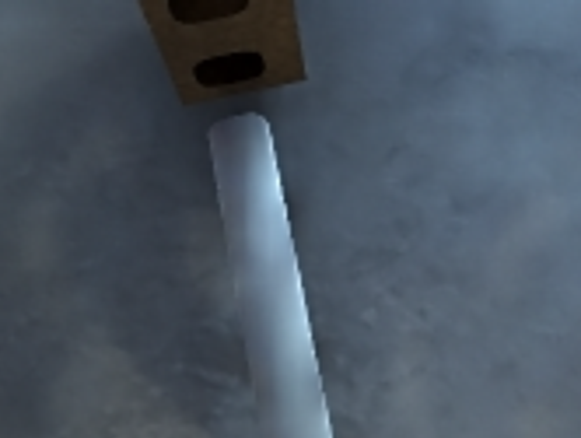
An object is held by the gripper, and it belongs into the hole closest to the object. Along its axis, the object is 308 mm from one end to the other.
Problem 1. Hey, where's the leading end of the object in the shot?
x=237, y=127
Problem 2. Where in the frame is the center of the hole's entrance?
x=229, y=69
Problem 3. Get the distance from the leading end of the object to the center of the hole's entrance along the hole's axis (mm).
10
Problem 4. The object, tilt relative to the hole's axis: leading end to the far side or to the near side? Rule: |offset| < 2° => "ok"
far side
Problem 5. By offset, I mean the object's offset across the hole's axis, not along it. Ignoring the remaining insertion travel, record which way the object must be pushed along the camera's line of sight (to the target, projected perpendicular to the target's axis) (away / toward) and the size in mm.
Toward, 5 mm
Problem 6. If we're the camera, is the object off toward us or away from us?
away from us
